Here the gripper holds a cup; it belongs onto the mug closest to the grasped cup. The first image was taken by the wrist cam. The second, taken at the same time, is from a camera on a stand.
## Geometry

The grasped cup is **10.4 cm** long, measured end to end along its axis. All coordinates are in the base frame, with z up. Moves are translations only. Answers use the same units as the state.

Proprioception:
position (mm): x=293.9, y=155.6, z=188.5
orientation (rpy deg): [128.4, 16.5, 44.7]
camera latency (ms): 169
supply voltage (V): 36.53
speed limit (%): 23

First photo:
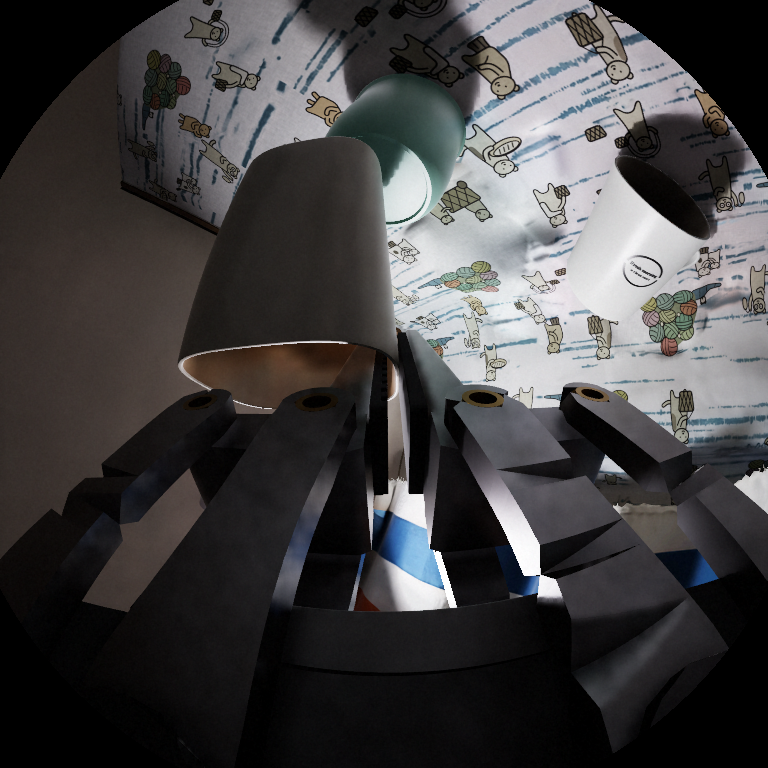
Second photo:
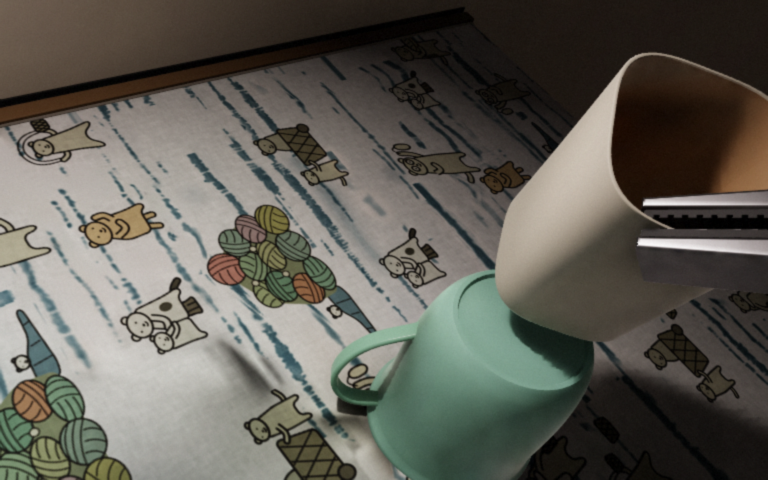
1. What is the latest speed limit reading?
23%

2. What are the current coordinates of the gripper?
x=293.9, y=155.6, z=188.5

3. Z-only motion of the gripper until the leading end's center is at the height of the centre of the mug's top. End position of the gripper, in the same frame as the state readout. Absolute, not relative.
x=293.9, y=155.6, z=166.4
